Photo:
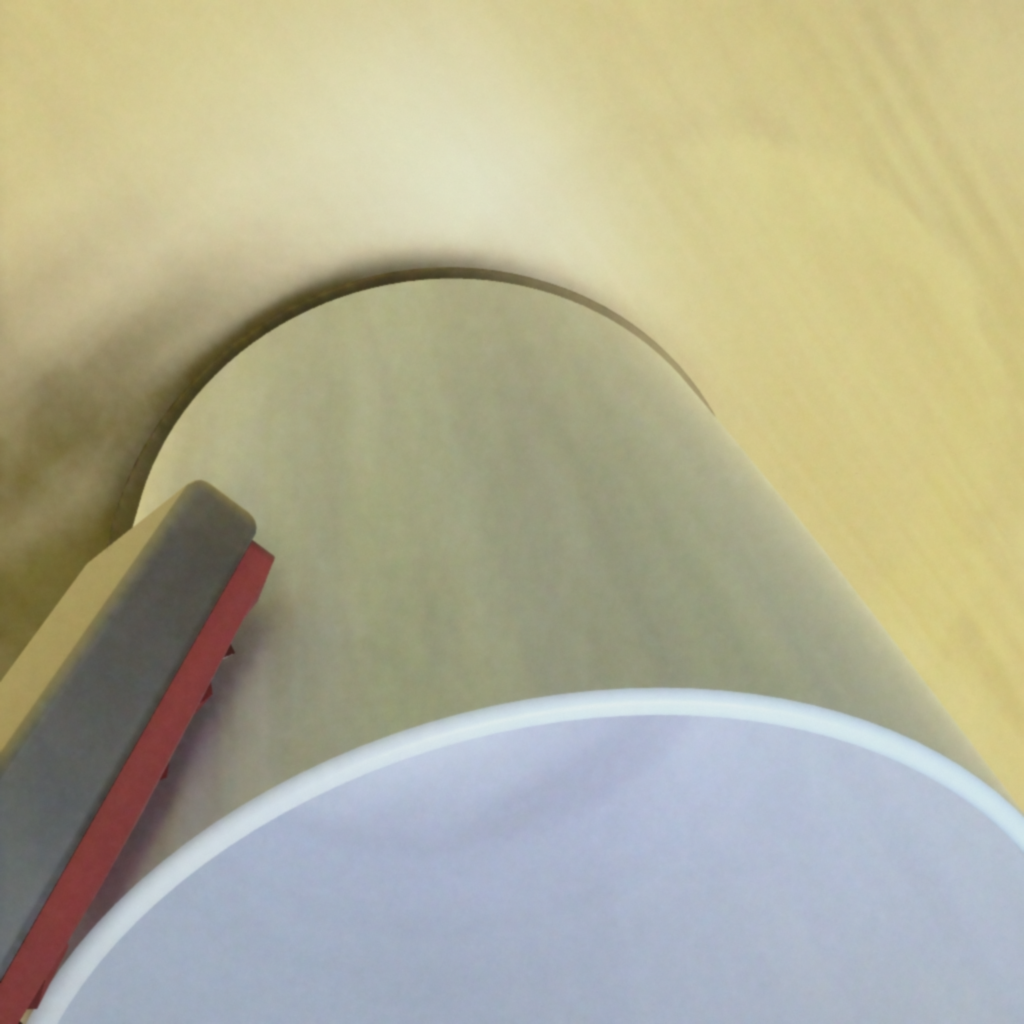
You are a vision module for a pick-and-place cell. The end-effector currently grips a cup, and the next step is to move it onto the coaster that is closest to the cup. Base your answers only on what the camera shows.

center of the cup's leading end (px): (448, 580)
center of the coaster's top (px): (452, 606)
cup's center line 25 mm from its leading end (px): (469, 671)
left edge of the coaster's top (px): (99, 641)
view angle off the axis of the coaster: 24 degrees
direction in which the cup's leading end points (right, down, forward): [-0.15, -0.39, 0.91]
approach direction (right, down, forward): [-0.28, -0.27, 0.92]
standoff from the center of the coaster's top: 9.7 mm
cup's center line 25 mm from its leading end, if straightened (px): (494, 646)
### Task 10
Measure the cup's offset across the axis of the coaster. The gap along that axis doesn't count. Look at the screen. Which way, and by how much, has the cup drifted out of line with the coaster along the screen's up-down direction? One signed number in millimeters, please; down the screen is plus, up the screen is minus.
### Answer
-7.7 mm
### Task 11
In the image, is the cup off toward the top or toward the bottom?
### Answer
Top
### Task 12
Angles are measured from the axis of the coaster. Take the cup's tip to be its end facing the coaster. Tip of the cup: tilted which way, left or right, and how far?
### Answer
7° to the right
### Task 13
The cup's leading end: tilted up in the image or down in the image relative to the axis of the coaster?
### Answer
up
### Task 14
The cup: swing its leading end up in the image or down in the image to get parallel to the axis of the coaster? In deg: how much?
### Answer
down, 7 degrees
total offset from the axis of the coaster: 8.1 mm
